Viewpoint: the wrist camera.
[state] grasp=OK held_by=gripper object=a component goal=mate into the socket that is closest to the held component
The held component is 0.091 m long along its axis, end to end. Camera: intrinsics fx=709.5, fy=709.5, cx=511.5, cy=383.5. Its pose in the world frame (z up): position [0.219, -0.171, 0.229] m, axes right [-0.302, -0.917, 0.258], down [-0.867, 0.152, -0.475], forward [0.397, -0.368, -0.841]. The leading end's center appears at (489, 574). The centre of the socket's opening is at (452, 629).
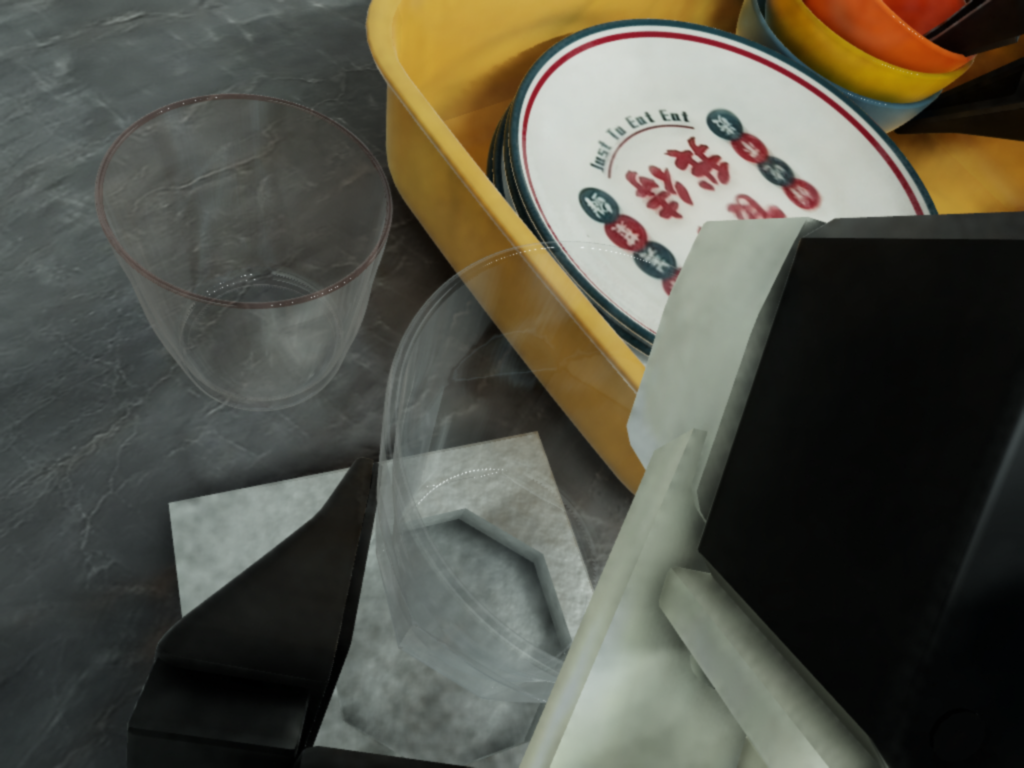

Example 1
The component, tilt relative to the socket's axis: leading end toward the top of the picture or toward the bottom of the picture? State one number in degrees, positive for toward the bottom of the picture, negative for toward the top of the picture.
1

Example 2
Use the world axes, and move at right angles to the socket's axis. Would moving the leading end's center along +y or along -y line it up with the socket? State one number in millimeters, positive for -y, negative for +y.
-11.7

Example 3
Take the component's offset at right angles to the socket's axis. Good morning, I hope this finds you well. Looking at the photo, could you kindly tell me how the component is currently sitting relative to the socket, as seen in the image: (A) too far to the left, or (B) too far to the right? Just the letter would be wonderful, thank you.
B

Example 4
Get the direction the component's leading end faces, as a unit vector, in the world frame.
[-0.01, 0.04, -1.00]

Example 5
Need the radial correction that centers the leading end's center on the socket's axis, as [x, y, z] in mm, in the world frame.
[-9.9, 11.7, 0.0]

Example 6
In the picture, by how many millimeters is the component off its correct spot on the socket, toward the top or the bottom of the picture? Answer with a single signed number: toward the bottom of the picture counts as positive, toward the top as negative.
-13.1 mm

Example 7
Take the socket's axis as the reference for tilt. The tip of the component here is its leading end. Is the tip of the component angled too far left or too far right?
Too far left

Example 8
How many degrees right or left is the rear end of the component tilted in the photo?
2° right.

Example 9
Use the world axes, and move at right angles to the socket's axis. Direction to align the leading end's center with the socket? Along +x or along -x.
-x

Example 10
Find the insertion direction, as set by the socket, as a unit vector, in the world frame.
[0.00, 0.00, -1.00]

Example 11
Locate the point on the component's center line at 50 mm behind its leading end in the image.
(551, 513)

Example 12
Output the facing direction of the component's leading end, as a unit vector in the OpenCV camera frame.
[-0.29, 0.49, 0.82]

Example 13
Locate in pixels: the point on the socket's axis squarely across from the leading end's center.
(459, 622)

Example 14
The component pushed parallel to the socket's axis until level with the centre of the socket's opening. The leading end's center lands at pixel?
(481, 583)

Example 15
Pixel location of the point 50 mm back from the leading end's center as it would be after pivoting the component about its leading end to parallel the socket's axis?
(544, 516)
